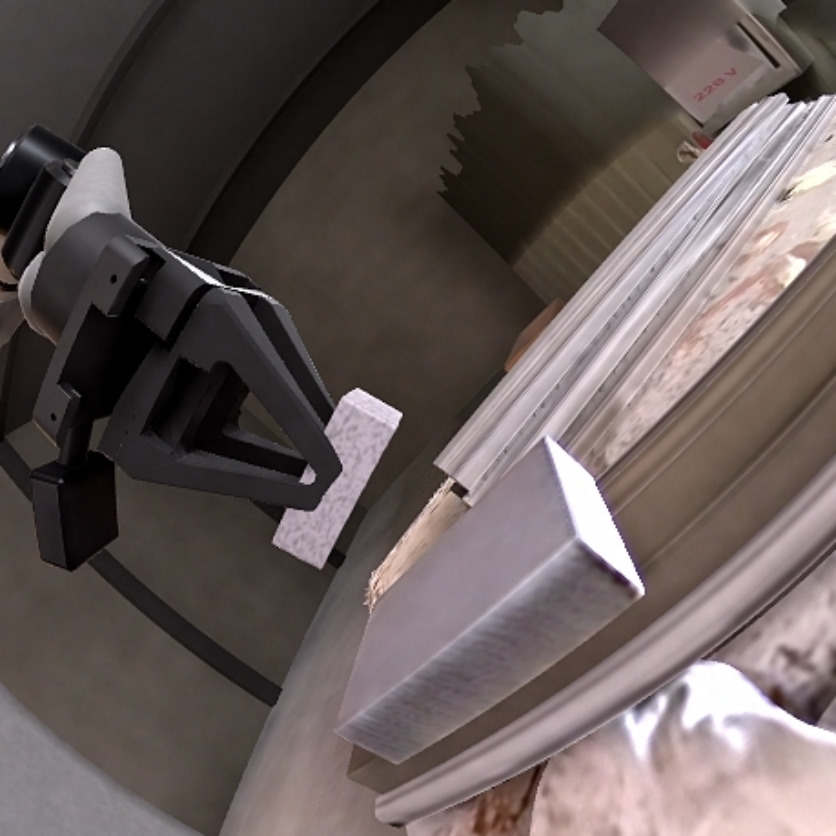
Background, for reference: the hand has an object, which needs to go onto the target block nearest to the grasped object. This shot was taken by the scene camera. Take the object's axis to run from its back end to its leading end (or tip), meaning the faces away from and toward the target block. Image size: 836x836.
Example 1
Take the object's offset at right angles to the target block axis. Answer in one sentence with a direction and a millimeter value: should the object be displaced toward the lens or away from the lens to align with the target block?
It should be displaced 30.9 mm toward the lens.

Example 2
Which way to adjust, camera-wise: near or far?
Near.

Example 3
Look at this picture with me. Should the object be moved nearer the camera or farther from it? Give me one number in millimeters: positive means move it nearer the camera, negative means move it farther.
+30.9 mm

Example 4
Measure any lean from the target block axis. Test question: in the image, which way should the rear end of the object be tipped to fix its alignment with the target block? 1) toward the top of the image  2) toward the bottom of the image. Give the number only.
1

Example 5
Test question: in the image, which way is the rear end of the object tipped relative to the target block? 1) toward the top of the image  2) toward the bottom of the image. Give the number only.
2

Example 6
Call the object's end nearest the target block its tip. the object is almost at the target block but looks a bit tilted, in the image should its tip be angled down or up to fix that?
its tip should be angled down.

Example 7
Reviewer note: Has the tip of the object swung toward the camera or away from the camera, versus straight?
The tip has swung 4° toward the camera.

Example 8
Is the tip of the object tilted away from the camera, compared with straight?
No

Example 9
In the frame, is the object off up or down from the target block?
up
